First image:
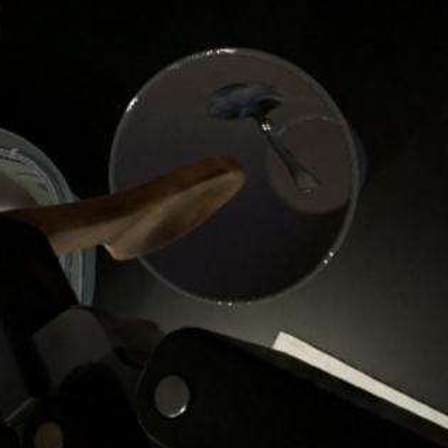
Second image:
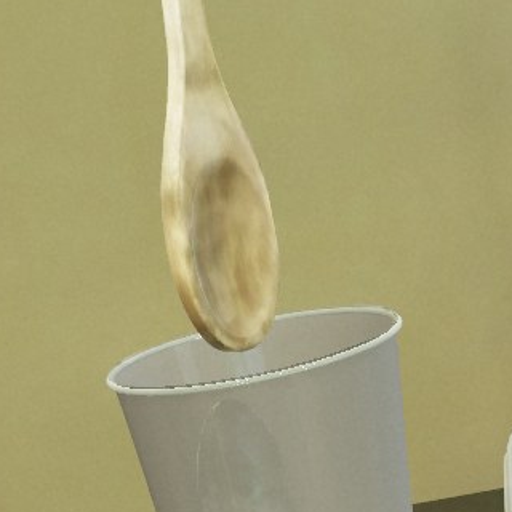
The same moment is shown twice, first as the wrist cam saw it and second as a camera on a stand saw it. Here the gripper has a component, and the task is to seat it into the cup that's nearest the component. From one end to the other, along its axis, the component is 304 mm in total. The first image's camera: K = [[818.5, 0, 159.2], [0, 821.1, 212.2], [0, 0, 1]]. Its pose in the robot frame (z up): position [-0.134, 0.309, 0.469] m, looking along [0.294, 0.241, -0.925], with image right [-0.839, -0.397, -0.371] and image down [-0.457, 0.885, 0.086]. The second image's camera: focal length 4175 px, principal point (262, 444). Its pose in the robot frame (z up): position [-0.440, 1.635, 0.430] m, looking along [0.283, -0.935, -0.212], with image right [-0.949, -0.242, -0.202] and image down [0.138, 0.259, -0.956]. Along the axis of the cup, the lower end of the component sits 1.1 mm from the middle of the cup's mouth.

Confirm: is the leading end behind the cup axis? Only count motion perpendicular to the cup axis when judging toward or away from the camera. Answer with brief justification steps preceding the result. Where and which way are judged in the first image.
The first image: leading end at (211, 202), cup at (225, 178)
The second image: leading end at (242, 350), cup at (252, 345)
Let g be the gap along the axis, d the offset away from the first image's camera, and s the offset downward in the first image
s ≈ 7.9 mm
In the first image it looks 6.6 mm out along the axis: 0.3 g + 0.95 d - 0.04 s = 6.6
In the second image it looks -0.8 mm out along the axis: 0.98 g - 0.07 d - 0.18 s = -0.8
Solving: g = 1.1 mm, d = 6.9 mm
Final answer: Yes
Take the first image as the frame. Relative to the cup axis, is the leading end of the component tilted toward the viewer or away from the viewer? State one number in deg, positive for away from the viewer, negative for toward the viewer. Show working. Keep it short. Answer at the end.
Leading end at (211, 202)
50 mm back along its center line: (171, 212)
If it were straight, that would be at (162, 214)
The difference has a component of 9.3 px toward the viewer
At about 2.89 px/mm, that's 9.3 / 2.89 = 3.2 mm
Its tail end leans asin(3.2 / 50) = 4° that way, so its leading end points away from the viewer
Final answer: 4
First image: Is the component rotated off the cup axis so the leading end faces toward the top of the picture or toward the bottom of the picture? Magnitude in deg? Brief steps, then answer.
Leading end at (211, 202)
50 mm back along its center line: (171, 212)
If it were straight, that would be at (162, 214)
The difference has a component of 0.0 px toward the bottom of the picture
At about 3.12 px/mm, that's 0.0 / 3.12 = 0.0 mm
Its tail end leans asin(0.0 / 50) = 0° that way
Final answer: 0 degrees
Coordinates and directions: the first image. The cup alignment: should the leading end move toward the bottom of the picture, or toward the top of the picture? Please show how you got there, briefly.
Leading end at (211, 202), cup at (225, 178)
Gap along the axis ≈ 1.1 mm
Pushed straight in, it lands at (212, 202)
Its miss has a component of 21.1 px toward the bottom of the picture
Scale that way ≈ 2.66 px/mm
Offset = 21.1 / 2.66 = 7.9 mm
Final answer: Up
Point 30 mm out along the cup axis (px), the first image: (199, 182)
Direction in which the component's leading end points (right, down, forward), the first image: [0.31, -0.07, 0.95]
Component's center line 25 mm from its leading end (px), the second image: (230, 274)
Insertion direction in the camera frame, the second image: [0.20, 0.96, 0.21]
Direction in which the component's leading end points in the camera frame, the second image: [0.14, 0.97, 0.19]
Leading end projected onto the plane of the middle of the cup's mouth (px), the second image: (242, 353)
